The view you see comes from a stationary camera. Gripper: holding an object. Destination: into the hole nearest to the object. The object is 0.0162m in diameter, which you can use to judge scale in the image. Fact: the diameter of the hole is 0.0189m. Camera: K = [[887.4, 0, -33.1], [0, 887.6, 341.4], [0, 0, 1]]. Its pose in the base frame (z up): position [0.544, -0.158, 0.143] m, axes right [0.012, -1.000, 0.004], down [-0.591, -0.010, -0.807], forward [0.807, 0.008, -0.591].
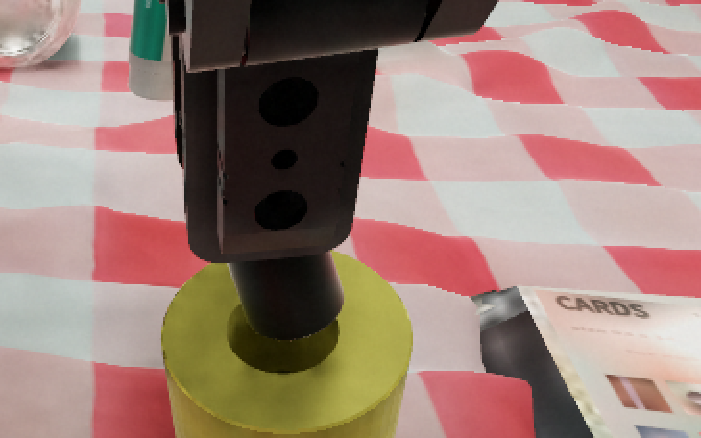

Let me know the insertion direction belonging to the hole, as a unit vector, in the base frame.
[0.26, -0.26, -0.93]
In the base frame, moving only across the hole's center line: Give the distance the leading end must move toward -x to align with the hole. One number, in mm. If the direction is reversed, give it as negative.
-1
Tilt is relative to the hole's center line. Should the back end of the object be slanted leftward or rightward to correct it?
It should be slanted rightward.
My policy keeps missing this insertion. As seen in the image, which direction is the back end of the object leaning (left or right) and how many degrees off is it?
Left, 13 degrees
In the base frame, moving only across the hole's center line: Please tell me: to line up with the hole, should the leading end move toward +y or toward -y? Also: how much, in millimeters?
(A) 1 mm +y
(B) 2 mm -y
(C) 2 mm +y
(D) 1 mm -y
C
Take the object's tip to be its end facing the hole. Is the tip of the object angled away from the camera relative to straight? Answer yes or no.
no
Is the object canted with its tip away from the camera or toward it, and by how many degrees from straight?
Tip toward the camera, 4°
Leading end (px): [293, 305]
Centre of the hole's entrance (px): [281, 329]
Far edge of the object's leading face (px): [295, 271]
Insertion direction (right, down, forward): [0.26, 0.60, 0.76]
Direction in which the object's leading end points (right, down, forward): [0.45, 0.64, 0.63]
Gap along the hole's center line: 7 mm
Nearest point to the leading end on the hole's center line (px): [281, 304]
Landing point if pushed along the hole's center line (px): [293, 330]
